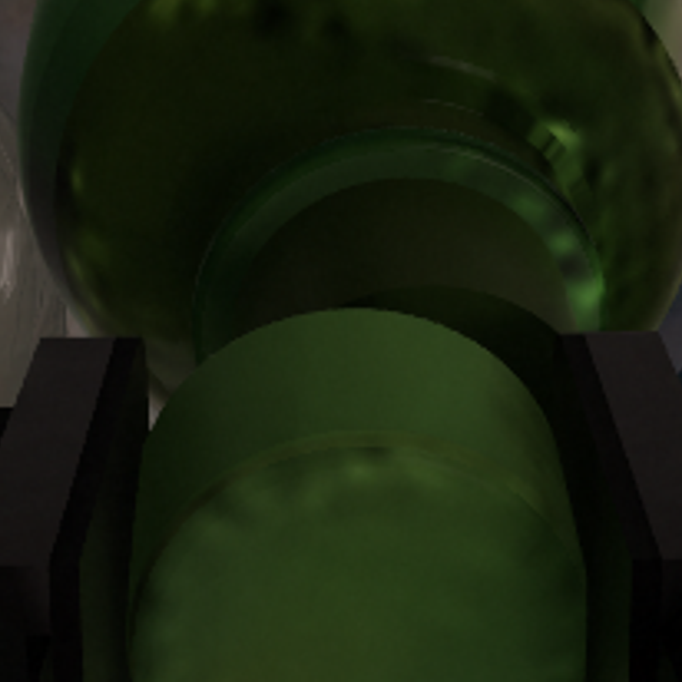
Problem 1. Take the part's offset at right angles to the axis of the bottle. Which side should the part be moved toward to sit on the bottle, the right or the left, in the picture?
right

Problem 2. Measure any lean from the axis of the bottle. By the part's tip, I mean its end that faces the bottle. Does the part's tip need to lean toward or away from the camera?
It needs to lean toward the camera.

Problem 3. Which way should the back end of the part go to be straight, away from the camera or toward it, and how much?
Away from the camera, 3.6 degrees.
